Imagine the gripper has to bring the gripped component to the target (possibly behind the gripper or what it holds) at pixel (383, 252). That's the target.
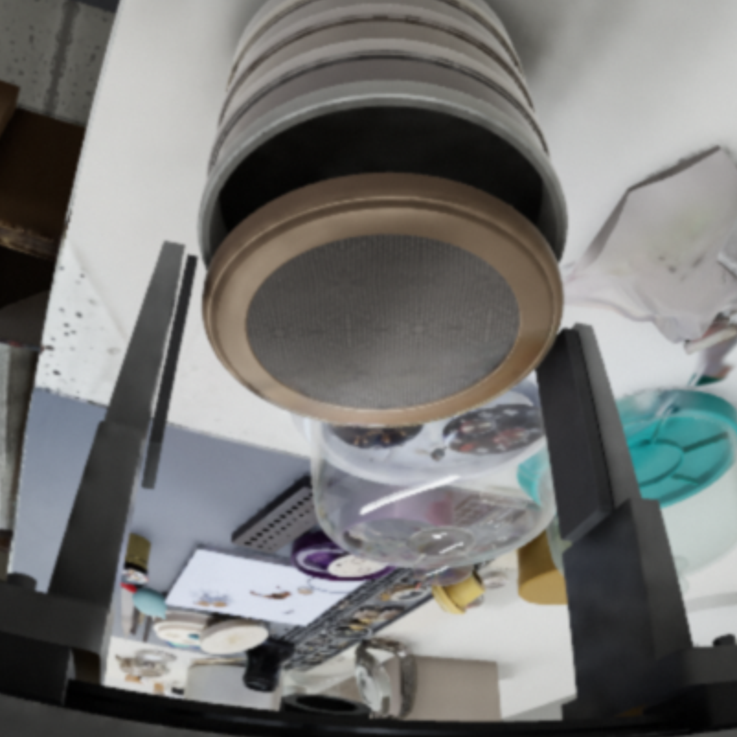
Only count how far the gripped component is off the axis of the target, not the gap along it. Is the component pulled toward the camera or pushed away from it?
pushed

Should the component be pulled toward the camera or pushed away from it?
pulled
